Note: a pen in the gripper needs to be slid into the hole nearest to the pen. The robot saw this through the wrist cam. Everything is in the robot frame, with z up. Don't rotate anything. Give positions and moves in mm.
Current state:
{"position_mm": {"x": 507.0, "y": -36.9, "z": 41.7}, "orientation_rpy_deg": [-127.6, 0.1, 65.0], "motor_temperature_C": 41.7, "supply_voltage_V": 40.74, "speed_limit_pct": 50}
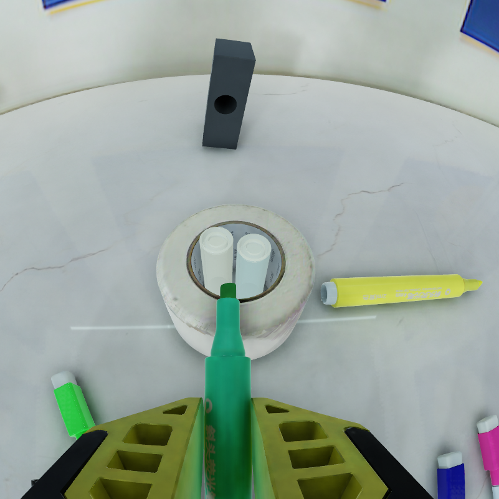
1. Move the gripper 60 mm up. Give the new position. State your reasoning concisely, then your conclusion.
Now at {"x": 507.0, "y": -36.9, "z": 41.7}
Move by {"x": 0.0, "y": 0.0, "z": 60.0}
x: 507.0 + 0.0 = 507.0
y: -36.9 + 0.0 = -36.9
z: 41.7 + 60.0 = 101.7
Answer: {"x": 507.0, "y": -36.9, "z": 101.7}
